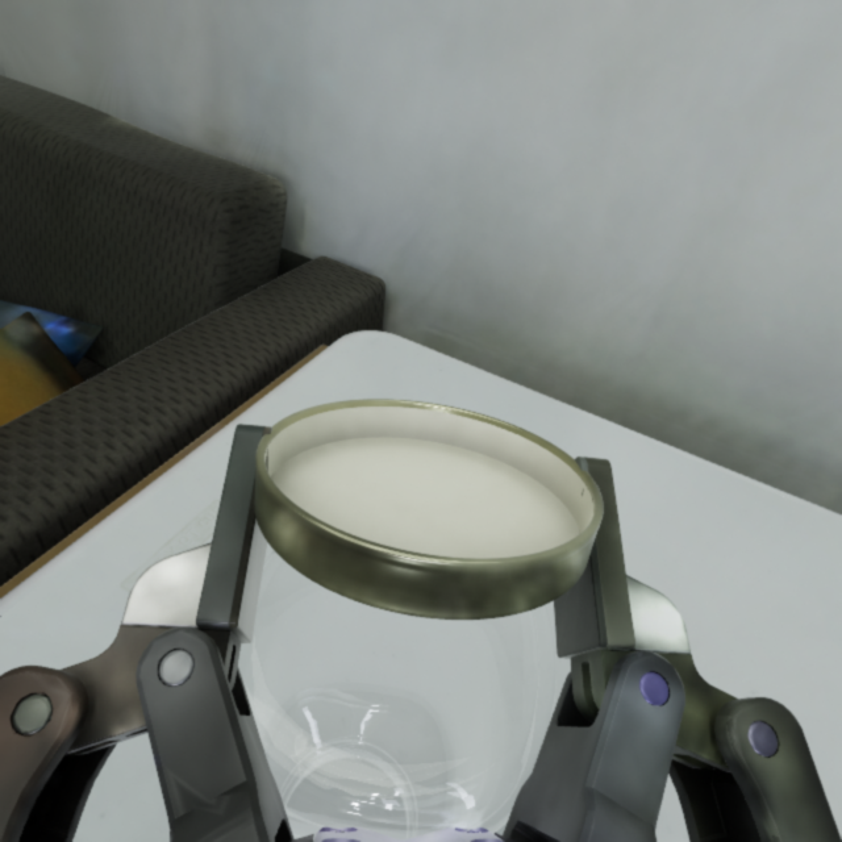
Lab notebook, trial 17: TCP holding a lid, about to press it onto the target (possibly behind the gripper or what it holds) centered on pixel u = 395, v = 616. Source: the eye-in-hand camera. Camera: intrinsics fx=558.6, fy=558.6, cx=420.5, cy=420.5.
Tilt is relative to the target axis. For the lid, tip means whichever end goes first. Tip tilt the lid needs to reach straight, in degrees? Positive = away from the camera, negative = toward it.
+18°
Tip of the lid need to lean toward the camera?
No
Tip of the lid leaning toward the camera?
Yes
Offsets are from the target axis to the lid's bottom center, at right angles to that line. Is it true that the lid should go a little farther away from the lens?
No
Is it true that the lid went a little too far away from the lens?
Yes
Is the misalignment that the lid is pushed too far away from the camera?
Yes
